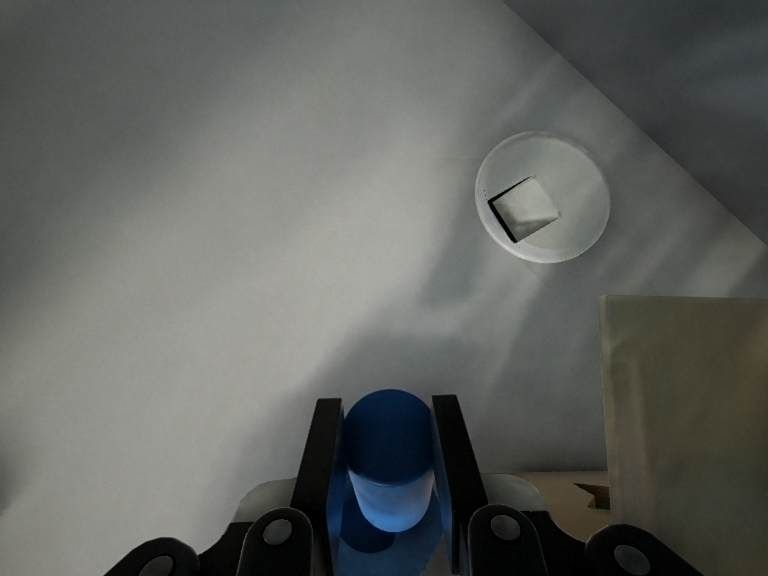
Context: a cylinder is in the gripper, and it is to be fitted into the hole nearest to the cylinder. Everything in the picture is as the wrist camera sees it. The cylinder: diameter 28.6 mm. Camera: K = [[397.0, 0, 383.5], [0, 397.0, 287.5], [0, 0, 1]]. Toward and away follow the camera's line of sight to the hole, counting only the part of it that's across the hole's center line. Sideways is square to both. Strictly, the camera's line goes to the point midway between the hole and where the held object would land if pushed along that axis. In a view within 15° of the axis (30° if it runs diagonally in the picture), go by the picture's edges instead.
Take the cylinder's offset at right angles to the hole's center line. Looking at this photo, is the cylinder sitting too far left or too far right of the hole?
It's sitting too far right.

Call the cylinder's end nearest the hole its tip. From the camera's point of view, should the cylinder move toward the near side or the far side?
Toward the near side.

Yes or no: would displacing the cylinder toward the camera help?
Yes

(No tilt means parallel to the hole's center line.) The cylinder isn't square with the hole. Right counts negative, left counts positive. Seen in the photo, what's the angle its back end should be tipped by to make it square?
-7°

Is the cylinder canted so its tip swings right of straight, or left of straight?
Right

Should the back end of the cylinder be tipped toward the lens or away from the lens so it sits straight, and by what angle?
Away from the lens, 4°

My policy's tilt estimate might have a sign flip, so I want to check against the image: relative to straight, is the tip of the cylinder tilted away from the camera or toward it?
The tip is tilted away from the camera.

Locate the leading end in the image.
(393, 490)

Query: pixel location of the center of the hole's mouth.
(370, 510)

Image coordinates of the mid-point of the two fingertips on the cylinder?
(389, 424)

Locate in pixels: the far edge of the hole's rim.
(383, 475)

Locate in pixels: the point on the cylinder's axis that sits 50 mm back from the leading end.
(390, 442)

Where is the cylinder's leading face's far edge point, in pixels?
(405, 456)

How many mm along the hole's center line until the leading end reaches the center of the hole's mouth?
Can't tell exactly when looking along the axis: roughly 5 to 25 mm. A side view would settle it.

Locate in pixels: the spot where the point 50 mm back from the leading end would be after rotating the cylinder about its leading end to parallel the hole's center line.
(414, 440)

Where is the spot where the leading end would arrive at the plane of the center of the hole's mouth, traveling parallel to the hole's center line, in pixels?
(390, 499)
